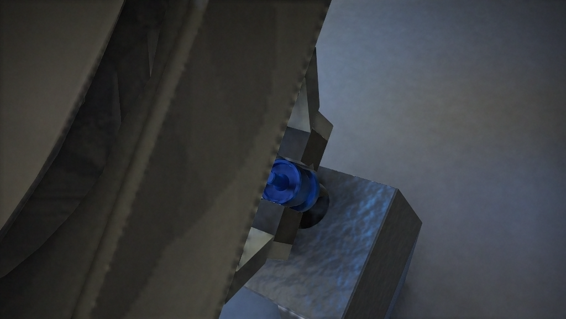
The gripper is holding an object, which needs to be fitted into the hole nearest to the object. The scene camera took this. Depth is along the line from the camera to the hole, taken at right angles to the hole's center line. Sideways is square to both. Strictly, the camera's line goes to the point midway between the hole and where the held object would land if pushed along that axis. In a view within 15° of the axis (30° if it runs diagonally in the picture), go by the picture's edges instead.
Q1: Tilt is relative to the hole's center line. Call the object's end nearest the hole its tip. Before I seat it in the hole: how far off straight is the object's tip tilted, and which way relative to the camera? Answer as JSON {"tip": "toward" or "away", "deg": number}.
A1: {"tip": "away", "deg": 12.2}
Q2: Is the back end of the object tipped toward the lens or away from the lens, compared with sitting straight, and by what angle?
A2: Toward the lens, 12.2°
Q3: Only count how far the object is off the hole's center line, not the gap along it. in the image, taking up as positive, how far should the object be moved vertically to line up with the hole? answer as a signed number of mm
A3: -2 mm
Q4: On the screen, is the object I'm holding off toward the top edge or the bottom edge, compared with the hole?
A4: top
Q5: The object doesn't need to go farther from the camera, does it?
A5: No, it doesn't.
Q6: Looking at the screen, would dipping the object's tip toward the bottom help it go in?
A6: Yes
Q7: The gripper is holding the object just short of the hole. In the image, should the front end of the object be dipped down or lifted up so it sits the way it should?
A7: down
